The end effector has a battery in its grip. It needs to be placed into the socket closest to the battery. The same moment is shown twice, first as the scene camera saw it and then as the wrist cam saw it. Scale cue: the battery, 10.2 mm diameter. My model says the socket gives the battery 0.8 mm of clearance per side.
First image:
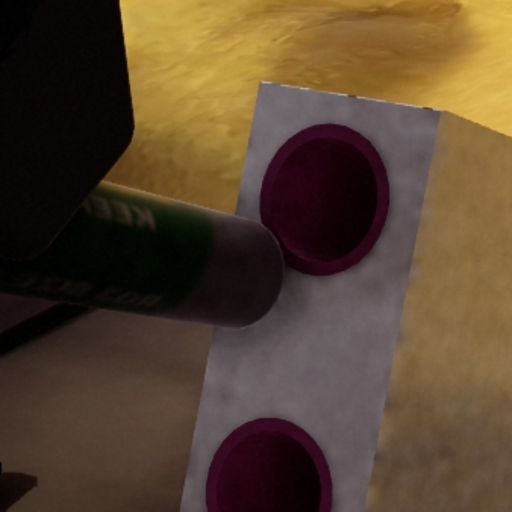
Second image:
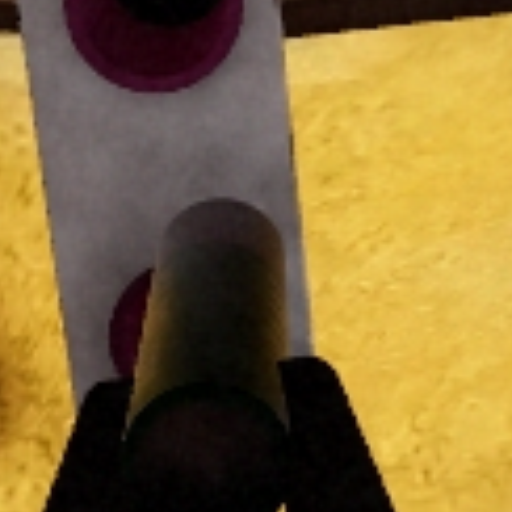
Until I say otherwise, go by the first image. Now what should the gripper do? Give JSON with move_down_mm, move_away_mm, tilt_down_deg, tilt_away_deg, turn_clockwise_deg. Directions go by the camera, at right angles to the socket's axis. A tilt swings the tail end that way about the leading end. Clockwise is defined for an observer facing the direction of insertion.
{"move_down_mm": -8.5, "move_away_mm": -3.2, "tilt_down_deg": 1, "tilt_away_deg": 0, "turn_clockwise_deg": 0}
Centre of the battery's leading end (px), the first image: (241, 274)
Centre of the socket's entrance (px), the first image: (323, 199)
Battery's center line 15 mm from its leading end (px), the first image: (126, 250)
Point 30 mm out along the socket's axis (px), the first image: (89, 136)
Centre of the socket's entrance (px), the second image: (193, 339)
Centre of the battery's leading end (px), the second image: (221, 256)
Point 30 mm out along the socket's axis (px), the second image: (178, 475)
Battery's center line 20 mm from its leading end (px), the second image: (215, 339)
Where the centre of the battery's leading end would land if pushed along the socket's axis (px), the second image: (222, 239)
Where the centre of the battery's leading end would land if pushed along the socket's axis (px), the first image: (277, 281)
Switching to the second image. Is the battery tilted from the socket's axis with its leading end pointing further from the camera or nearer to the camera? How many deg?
1 degree nearer
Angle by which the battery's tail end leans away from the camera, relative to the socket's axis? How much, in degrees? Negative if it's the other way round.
1
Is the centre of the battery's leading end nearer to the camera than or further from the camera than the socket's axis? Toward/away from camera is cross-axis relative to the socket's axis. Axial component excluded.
Nearer
